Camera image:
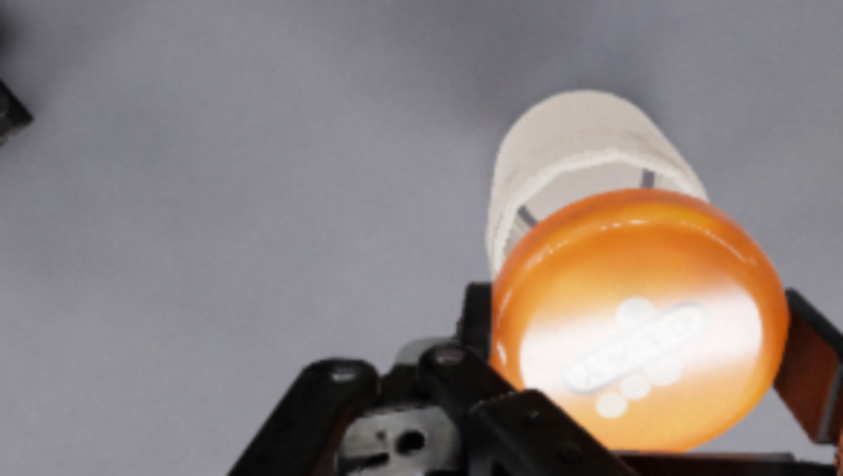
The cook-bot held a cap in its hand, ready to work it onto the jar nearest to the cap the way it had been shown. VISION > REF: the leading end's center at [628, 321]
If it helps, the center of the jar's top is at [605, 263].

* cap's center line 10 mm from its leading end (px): [635, 342]
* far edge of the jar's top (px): [632, 353]
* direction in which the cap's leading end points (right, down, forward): [0.00, -0.45, 0.89]
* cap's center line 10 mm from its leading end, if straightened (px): [634, 342]

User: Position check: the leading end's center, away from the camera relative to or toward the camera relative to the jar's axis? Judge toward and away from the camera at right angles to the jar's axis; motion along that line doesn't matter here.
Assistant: away

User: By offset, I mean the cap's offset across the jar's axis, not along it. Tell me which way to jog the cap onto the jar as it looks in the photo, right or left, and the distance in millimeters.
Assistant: Left, 1.6 millimeters

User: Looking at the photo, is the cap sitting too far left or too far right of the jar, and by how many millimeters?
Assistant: Too far right, 1.6 mm

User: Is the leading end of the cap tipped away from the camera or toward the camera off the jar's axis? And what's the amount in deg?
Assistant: 1° toward
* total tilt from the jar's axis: 1°
